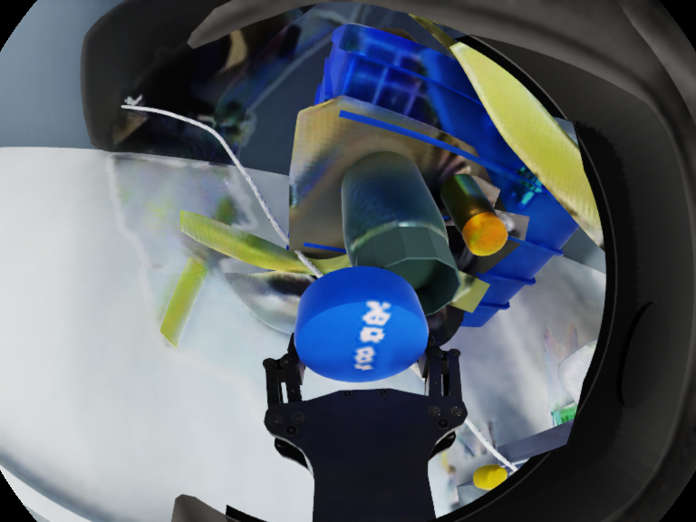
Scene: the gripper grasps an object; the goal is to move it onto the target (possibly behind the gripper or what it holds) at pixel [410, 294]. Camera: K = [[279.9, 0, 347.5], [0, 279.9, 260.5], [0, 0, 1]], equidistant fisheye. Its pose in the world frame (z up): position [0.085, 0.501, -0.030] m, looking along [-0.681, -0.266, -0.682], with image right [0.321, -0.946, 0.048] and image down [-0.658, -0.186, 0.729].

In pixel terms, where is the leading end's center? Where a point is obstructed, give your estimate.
(358, 315)
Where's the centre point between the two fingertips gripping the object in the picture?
(360, 336)
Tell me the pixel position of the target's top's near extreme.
(409, 257)
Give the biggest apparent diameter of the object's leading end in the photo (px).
120 px
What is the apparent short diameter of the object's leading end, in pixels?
85 px
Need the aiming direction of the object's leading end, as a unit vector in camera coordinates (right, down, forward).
[-0.03, -0.56, 0.83]
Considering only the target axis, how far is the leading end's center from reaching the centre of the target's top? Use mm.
9.1 mm
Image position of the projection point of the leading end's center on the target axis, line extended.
(413, 306)
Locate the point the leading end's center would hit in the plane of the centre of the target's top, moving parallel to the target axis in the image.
(357, 302)
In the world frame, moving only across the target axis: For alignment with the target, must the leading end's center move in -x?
No
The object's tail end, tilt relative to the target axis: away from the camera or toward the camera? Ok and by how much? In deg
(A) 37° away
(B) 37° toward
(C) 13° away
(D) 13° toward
D
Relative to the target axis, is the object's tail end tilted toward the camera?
Yes
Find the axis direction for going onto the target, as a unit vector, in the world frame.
[0.00, 0.00, -1.00]
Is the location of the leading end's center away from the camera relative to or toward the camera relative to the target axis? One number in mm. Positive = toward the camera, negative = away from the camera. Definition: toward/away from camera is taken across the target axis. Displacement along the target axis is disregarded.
-0.2
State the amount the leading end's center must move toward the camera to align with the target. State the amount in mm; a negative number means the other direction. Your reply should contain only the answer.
0.2
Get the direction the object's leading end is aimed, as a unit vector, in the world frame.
[-0.21, -0.09, -0.97]
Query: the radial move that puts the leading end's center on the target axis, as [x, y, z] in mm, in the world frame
[16.5, -28.7, 0.0]
